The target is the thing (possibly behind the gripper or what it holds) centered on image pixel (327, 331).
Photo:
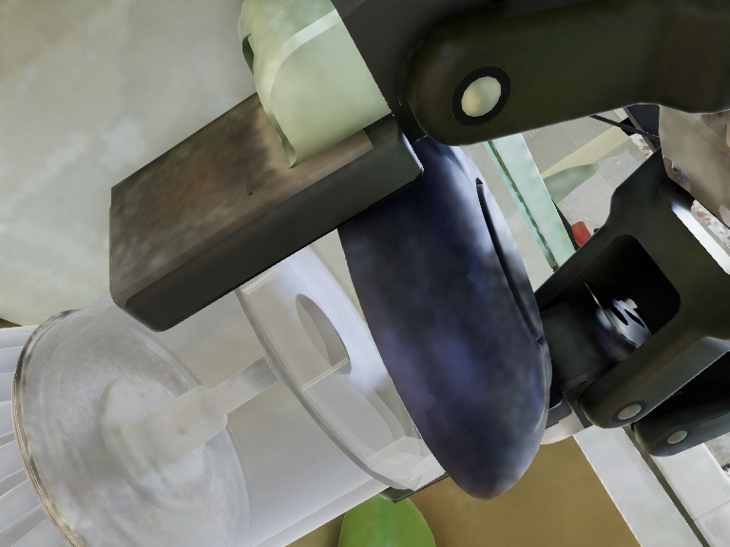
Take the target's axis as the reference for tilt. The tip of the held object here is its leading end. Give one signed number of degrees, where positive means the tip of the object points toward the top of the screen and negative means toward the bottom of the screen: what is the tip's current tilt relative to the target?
13

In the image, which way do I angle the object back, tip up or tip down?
Tip down

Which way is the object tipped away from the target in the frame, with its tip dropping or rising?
rising

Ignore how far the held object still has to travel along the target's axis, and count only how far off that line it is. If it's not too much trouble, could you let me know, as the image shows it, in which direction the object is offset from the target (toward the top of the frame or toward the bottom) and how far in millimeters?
Toward the bottom of the frame, 2.9 mm

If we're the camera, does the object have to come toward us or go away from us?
away from us

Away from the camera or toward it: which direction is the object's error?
Toward the camera.

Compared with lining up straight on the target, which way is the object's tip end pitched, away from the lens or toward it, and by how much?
Away from the lens, 7°

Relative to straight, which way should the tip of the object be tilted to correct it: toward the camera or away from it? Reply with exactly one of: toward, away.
toward
